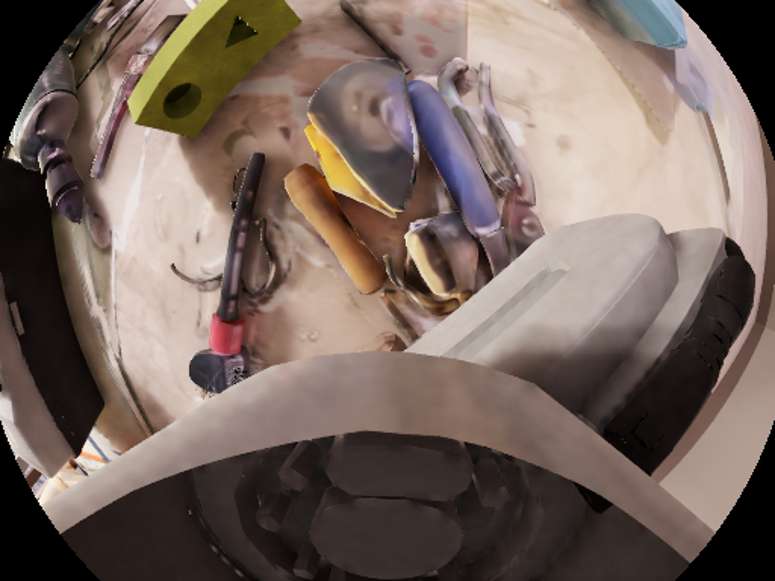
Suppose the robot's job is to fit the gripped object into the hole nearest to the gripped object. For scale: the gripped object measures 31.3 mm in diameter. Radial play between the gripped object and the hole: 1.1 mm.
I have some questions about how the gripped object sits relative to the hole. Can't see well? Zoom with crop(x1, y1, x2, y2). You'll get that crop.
crop(10, 0, 470, 460)
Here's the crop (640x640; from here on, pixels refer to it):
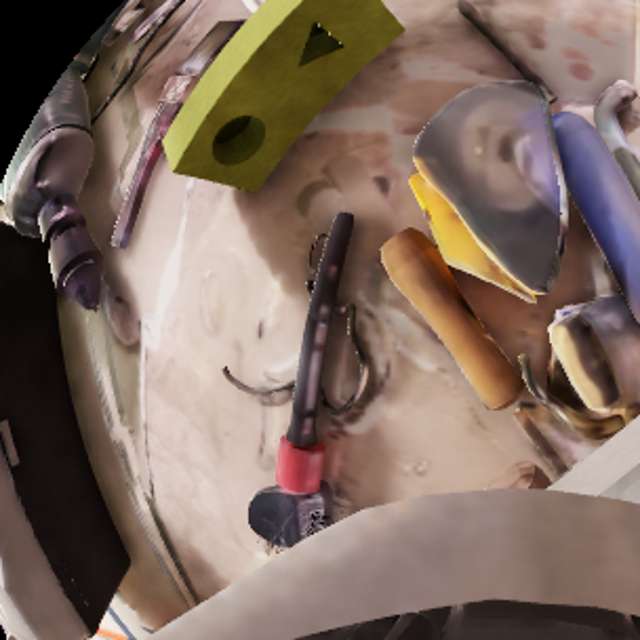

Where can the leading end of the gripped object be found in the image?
(500,484)

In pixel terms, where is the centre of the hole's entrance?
(239,141)

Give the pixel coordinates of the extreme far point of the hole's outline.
(249,158)

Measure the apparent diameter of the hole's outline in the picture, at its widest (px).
60

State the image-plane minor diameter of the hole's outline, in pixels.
42

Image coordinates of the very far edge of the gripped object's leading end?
(491,475)

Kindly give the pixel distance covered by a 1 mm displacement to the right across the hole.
1.8

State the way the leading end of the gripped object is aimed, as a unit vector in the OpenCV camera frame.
[-0.62, -0.72, -0.32]

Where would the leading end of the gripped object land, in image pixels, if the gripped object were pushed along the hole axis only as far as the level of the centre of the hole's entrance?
(249,133)

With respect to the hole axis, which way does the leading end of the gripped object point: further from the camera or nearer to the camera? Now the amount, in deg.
16° nearer

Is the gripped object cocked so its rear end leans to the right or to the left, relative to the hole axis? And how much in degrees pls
5° right

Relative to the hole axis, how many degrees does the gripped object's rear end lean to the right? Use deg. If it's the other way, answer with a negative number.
5
